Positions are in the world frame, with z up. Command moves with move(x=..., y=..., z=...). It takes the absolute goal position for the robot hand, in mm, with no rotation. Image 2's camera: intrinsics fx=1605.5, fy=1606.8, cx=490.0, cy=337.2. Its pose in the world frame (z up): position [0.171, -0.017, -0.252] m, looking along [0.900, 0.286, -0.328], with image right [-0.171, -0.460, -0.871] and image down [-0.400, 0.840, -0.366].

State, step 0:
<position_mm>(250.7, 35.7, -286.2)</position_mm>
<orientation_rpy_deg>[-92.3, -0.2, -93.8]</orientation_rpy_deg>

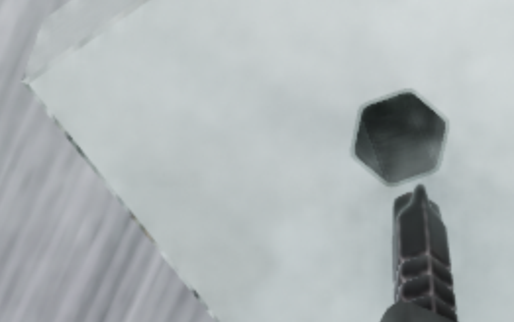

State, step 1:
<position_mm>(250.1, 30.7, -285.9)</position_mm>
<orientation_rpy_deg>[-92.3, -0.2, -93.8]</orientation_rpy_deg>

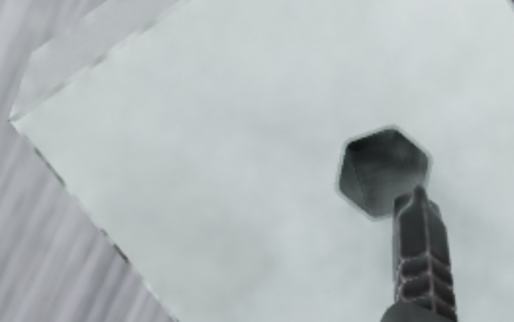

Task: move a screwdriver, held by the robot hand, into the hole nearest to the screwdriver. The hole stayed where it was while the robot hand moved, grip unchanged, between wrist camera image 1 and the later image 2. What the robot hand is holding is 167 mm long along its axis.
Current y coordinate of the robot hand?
30.7

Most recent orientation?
[-92.3, -0.2, -93.8]

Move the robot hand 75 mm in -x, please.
move(x=175.1, y=30.7, z=-285.9)

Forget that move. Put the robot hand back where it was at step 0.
move(x=250.7, y=35.7, z=-286.2)
